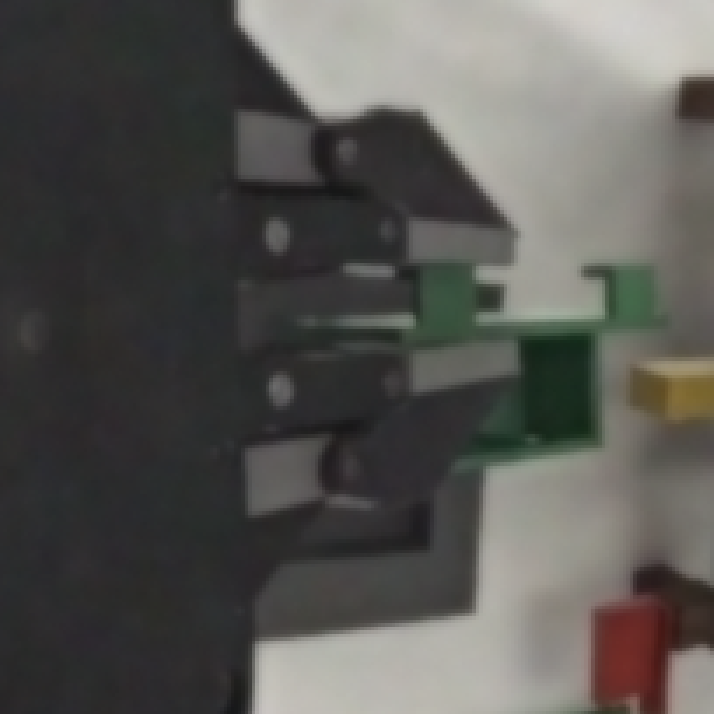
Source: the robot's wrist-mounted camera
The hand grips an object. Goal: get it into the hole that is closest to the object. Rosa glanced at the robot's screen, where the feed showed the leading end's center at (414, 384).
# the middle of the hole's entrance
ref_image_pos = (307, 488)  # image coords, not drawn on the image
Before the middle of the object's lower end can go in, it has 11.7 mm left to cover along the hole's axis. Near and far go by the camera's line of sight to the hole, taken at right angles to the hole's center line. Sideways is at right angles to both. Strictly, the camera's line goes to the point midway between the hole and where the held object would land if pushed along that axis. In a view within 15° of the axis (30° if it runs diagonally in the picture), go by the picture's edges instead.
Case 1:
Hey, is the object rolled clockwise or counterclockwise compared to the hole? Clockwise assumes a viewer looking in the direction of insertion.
Counterclockwise

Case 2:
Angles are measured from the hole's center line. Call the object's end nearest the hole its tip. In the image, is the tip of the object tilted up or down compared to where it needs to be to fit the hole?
down

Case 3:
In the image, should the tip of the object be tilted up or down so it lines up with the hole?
up

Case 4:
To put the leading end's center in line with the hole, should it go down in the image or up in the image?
Down

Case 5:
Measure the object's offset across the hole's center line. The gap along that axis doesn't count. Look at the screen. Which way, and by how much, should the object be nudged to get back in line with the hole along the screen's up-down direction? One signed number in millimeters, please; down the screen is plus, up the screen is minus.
+34.6 mm

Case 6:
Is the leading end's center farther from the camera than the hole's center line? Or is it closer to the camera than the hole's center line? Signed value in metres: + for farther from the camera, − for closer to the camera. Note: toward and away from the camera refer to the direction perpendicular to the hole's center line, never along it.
0.0028

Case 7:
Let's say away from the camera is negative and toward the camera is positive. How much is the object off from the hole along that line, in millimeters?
-2.8 mm

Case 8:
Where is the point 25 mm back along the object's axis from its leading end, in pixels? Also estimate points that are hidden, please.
(472, 391)

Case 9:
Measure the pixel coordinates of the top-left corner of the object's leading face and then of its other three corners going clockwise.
(285, 321), (523, 311), (527, 435), (293, 468)

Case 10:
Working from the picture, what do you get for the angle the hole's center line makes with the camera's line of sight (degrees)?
26.9

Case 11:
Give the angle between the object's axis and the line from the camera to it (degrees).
29.7

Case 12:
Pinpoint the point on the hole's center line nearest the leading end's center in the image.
(324, 504)

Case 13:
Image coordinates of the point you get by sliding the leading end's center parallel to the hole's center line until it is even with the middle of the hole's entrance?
(394, 373)

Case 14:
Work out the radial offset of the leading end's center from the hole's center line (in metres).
0.0347

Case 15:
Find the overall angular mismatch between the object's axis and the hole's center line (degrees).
9.7
